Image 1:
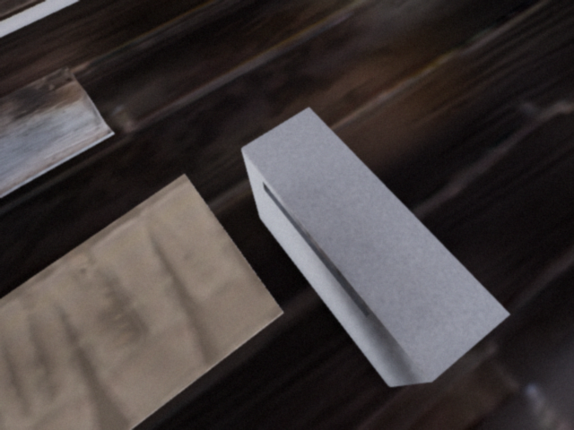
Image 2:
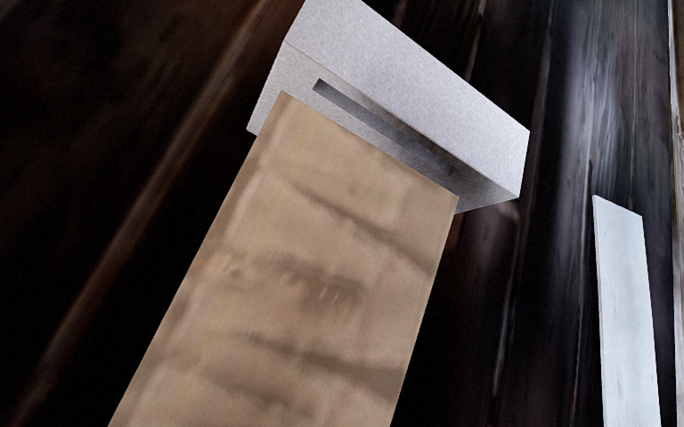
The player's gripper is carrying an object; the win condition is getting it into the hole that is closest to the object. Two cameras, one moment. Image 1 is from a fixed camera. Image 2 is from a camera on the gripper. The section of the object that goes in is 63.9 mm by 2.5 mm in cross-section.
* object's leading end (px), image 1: (230, 237)
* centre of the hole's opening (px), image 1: (311, 245)
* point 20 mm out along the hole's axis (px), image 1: (270, 273)
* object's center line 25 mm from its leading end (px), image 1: (169, 281)
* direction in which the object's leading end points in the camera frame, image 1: [0.80, -0.58, 0.13]
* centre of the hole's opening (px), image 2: (390, 132)
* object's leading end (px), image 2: (377, 149)
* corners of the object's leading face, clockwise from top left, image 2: (281, 89), (459, 197), (454, 198), (279, 93)
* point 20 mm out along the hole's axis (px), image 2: (375, 174)
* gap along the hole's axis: 26.2 mm
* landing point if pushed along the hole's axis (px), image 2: (400, 84)
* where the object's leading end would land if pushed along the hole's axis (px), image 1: (291, 197)

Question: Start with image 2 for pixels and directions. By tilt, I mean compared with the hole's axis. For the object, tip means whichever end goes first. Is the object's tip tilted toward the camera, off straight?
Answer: Yes.

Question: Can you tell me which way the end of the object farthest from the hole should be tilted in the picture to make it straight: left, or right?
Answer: Right

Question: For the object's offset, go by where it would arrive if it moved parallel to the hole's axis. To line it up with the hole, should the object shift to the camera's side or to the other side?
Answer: the other side

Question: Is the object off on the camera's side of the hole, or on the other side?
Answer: the camera's side
